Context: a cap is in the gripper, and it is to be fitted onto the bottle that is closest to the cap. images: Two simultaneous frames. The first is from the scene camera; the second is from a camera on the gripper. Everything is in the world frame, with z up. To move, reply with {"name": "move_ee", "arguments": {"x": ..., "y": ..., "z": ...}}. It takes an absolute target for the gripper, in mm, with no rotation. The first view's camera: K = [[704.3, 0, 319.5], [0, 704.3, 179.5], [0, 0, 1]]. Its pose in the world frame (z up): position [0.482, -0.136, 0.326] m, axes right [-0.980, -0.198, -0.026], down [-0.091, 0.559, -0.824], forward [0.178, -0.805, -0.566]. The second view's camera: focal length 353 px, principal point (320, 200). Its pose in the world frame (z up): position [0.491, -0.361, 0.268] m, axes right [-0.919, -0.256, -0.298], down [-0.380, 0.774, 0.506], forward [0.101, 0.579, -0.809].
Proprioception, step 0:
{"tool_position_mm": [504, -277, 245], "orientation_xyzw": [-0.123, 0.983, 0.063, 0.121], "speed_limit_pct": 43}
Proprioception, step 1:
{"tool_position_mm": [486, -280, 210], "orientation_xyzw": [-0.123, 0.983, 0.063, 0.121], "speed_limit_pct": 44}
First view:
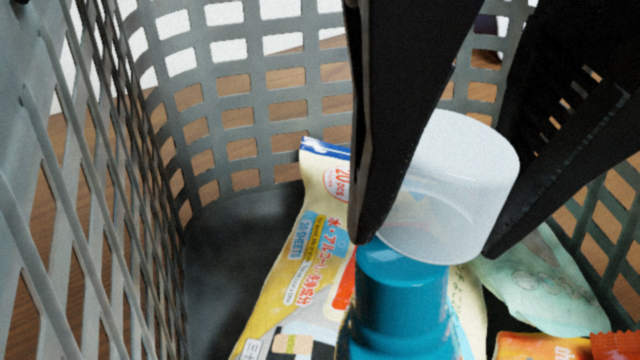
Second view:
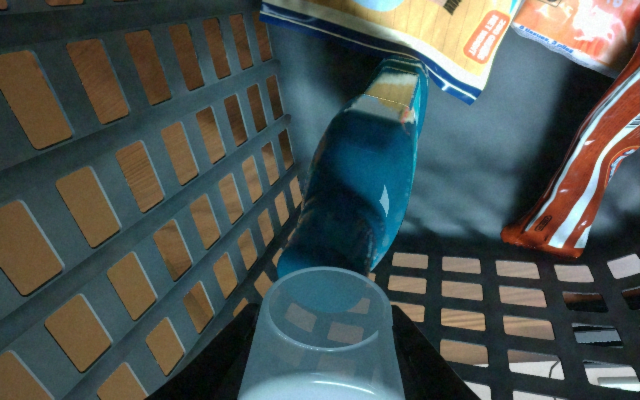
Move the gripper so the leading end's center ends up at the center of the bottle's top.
{"name": "move_ee", "arguments": {"x": 491, "y": -279, "z": 201}}
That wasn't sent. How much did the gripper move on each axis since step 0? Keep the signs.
[-18, -3, -35]
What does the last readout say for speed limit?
44%
